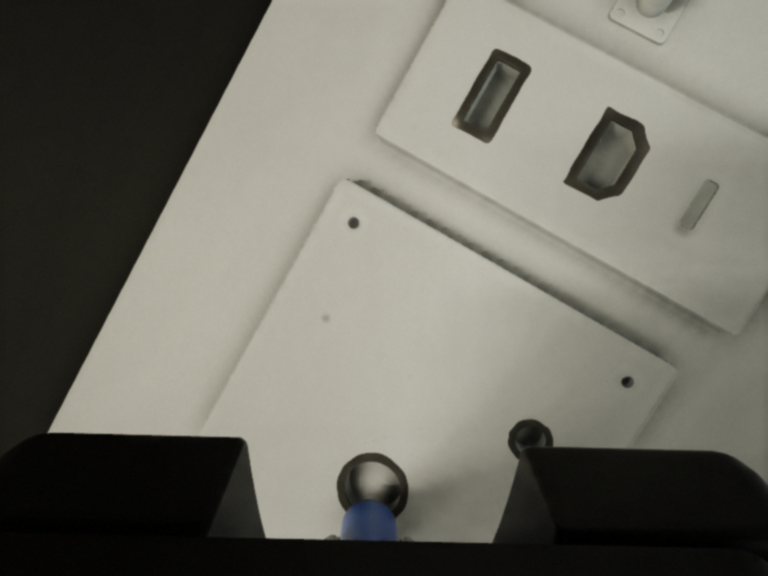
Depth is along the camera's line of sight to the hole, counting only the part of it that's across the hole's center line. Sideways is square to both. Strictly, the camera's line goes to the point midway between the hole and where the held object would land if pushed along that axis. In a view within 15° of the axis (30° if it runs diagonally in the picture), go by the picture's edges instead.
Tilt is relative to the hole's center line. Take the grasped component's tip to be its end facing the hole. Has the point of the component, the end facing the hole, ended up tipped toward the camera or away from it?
Away from it

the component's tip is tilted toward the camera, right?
no

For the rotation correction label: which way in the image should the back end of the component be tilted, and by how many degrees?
Left, 6°

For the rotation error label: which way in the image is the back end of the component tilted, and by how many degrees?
Right, 6°

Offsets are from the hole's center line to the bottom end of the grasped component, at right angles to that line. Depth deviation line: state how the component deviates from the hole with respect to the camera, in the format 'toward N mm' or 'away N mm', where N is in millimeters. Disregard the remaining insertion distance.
away 8.5 mm

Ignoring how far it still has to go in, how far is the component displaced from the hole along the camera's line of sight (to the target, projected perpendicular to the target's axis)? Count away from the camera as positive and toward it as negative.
+8.5 mm

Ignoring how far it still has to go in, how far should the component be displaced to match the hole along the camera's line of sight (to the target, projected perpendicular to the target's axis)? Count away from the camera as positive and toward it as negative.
-8.5 mm
